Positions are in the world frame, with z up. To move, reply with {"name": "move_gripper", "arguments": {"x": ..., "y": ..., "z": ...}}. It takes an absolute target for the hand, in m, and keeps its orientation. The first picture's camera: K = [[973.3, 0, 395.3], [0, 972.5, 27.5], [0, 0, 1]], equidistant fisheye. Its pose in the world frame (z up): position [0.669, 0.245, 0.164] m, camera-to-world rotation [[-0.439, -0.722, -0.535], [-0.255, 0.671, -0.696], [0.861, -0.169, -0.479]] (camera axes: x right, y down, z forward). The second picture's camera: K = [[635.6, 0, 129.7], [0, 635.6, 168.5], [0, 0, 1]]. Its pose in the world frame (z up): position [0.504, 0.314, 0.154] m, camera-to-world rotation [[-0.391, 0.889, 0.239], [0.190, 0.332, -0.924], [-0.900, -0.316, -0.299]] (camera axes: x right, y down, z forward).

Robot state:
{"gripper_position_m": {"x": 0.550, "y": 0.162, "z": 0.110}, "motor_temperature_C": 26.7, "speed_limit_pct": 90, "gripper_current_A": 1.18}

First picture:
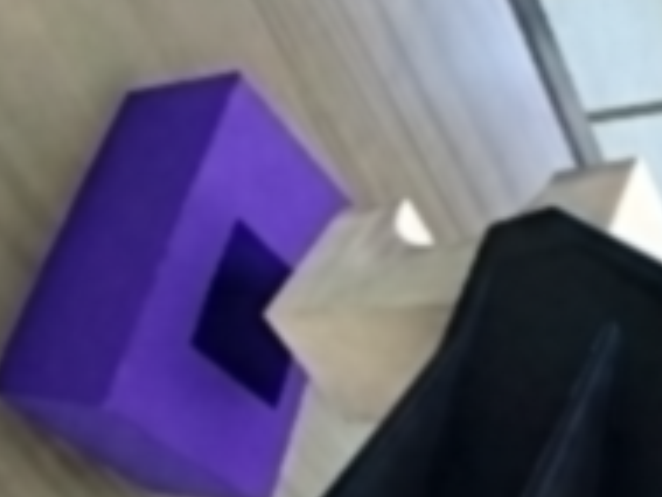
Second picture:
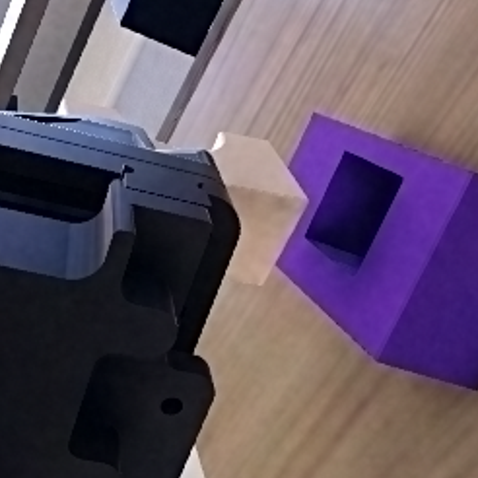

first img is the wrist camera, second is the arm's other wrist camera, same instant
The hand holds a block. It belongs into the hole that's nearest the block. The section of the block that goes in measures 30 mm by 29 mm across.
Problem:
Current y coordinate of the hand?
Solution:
0.162

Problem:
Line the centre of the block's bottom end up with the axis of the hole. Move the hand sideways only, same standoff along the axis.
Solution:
{"name": "move_gripper", "arguments": {"x": 0.543, "y": 0.157, "z": 0.110}}

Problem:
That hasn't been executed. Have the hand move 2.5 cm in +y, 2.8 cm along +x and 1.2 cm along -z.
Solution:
{"name": "move_gripper", "arguments": {"x": 0.578, "y": 0.187, "z": 0.098}}
